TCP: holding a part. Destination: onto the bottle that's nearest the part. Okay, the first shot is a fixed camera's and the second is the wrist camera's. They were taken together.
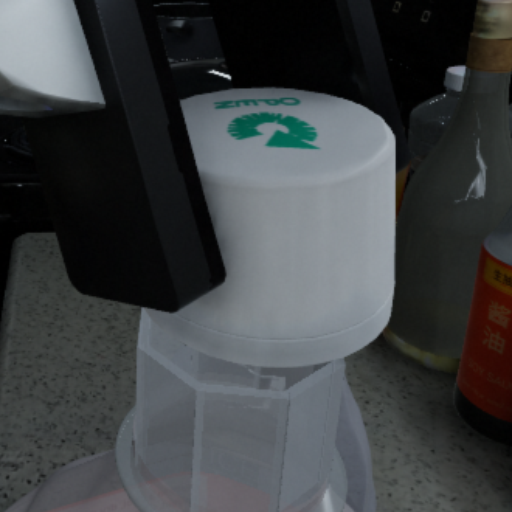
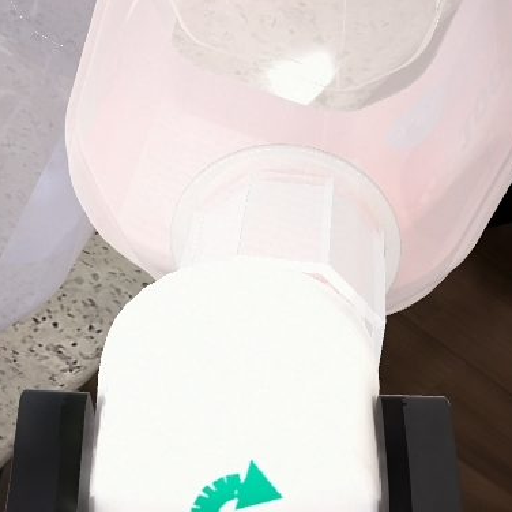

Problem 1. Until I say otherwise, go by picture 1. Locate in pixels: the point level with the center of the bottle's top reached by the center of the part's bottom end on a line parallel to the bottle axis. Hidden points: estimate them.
(255, 320)
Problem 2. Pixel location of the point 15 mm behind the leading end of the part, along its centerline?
(259, 186)
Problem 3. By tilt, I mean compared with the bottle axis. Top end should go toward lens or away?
away
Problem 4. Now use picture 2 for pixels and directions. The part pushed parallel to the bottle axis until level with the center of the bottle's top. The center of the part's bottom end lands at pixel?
(243, 342)
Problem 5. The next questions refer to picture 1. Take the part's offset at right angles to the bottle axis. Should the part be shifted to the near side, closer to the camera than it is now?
Yes
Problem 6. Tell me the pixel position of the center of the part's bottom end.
(258, 285)
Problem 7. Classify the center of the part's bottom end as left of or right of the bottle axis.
Right
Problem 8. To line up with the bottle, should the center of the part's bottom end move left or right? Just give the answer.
Left
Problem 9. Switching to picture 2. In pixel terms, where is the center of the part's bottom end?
(238, 372)
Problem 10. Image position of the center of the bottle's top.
(274, 345)
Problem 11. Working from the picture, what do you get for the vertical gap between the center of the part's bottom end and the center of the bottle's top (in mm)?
5.6
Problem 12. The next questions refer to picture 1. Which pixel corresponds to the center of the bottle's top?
(236, 330)
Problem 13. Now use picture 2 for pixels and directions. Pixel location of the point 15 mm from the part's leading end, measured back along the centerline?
(238, 464)
